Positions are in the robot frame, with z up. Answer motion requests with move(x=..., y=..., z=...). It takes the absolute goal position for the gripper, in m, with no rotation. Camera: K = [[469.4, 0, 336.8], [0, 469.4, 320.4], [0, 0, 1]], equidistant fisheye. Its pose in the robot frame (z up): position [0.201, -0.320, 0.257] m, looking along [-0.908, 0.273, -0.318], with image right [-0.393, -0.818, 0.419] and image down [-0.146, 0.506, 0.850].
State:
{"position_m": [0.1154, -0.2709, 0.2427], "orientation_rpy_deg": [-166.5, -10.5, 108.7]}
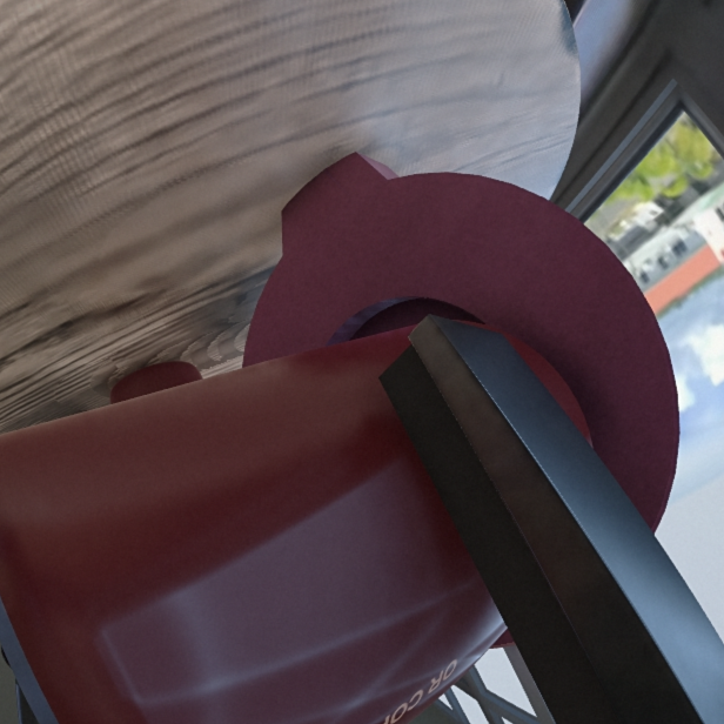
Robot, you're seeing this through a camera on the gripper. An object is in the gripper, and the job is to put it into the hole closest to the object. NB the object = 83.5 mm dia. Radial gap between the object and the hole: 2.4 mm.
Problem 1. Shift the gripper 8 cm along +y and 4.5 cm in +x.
move(x=0.1604, y=-0.1909, z=0.2427)
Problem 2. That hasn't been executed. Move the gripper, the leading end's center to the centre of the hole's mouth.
move(x=0.0980, y=-0.2605, z=0.2276)
